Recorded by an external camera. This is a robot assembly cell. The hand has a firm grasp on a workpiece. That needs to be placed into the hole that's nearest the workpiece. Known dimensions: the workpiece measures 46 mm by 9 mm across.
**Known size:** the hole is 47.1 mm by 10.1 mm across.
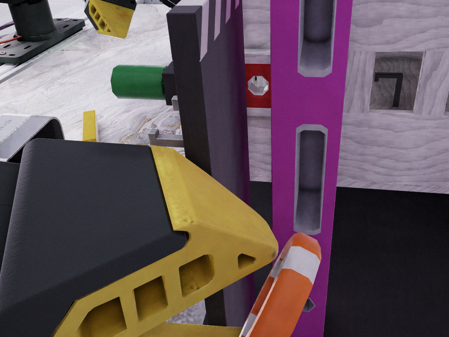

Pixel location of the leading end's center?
(294, 255)

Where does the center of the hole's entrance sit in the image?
(309, 183)

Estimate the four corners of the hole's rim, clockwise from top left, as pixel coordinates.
(297, 129), (326, 130), (319, 231), (294, 229)

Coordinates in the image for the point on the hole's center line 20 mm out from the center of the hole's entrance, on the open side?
(307, 217)

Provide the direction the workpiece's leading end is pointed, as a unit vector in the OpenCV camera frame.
[0.38, -0.52, 0.76]

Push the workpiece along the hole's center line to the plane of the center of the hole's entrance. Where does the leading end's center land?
(299, 198)

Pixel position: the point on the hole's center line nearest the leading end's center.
(305, 240)

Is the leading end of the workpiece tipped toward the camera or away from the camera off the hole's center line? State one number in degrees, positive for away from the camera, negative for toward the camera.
0

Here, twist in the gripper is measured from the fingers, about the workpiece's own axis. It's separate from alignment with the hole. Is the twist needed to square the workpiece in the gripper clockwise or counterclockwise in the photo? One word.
counterclockwise

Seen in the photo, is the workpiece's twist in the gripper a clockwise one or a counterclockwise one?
It's a clockwise twist.

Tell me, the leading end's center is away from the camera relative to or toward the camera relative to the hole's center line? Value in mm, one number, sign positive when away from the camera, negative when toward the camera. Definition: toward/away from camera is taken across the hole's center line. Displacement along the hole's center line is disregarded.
7.4

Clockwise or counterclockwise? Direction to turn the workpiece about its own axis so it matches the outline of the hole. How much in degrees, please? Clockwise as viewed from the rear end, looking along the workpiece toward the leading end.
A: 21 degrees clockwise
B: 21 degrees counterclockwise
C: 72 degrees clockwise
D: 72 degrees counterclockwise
B

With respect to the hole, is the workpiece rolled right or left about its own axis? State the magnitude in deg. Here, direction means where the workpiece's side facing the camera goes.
Right, 21 degrees

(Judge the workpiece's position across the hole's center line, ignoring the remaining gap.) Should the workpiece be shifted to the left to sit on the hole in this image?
No

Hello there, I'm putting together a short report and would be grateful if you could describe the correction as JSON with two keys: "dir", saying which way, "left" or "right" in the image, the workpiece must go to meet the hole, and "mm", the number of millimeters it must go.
{"dir": "right", "mm": 3.3}
